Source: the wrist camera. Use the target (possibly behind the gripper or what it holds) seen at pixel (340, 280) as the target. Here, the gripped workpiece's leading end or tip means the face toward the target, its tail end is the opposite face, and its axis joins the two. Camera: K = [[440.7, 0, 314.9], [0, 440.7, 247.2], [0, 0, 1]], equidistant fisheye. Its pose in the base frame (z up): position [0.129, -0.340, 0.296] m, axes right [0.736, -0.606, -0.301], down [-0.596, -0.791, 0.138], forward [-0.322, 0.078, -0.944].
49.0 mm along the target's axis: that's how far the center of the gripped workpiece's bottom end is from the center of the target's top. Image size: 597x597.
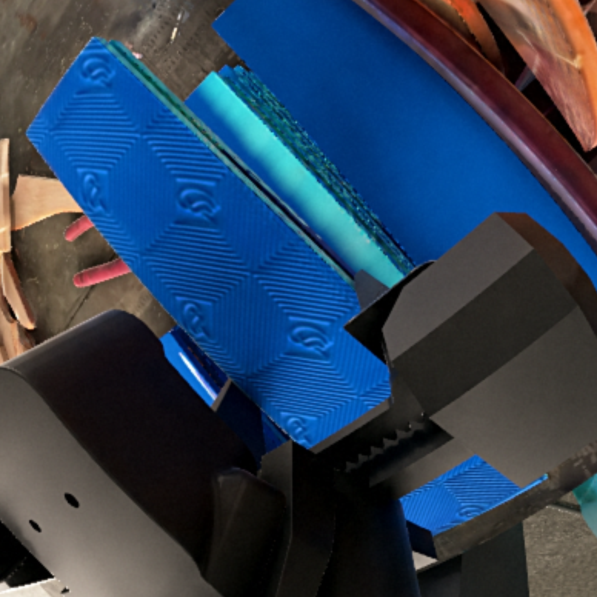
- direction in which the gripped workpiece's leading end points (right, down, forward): [0.12, -0.29, 0.95]

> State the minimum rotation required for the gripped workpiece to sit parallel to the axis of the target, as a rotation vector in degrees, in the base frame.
[-13, -2, 0]
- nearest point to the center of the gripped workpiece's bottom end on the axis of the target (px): x=312, y=303

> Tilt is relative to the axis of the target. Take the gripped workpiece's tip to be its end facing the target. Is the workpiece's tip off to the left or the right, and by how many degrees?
The left, 10°

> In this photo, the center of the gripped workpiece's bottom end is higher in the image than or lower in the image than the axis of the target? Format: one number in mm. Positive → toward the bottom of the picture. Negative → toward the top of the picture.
1.6
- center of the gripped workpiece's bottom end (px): x=300, y=306

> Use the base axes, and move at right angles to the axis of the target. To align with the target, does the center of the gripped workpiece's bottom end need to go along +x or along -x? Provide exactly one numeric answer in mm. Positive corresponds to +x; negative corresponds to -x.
5.3

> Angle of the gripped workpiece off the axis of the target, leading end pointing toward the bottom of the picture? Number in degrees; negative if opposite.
-9

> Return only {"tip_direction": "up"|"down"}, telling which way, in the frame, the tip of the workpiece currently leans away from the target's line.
{"tip_direction": "up"}

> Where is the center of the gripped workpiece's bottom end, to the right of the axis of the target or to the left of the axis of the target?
left

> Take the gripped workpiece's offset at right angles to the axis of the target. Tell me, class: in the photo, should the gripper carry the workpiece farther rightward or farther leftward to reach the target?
It should carry it farther rightward.
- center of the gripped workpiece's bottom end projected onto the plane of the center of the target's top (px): x=330, y=282
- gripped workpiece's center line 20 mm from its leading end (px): x=292, y=326

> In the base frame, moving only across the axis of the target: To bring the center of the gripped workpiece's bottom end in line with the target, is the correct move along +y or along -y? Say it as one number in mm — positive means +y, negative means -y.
-2.3

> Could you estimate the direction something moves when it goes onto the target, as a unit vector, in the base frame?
[0.00, 0.00, -1.00]
